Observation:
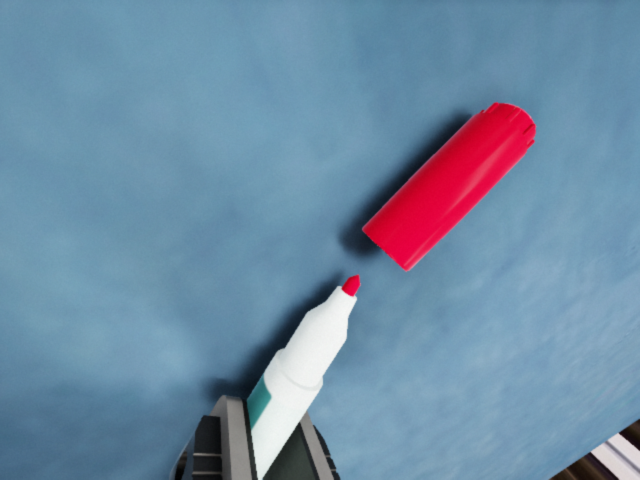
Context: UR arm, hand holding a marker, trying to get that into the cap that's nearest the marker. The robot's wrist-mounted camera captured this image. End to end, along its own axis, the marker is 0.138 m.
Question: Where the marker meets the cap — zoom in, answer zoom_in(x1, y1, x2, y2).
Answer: zoom_in(280, 210, 430, 360)
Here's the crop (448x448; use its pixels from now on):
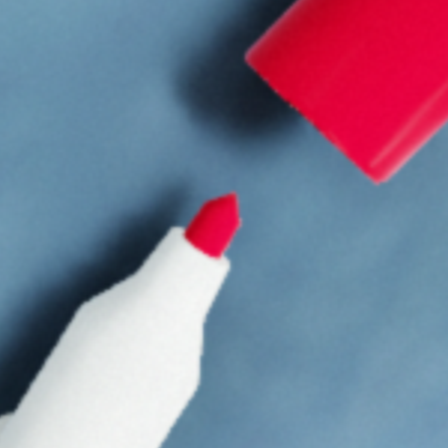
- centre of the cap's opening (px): [309, 120]
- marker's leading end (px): [236, 191]
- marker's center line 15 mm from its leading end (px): [156, 316]
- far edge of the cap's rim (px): [308, 121]
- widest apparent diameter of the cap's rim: 158 px
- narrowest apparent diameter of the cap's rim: 1 px
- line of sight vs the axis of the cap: 89.5°
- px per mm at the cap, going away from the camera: 0.1
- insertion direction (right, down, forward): [0.68, -0.72, -0.13]
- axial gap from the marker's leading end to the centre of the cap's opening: 0.0100 m
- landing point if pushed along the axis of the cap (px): [307, 119]
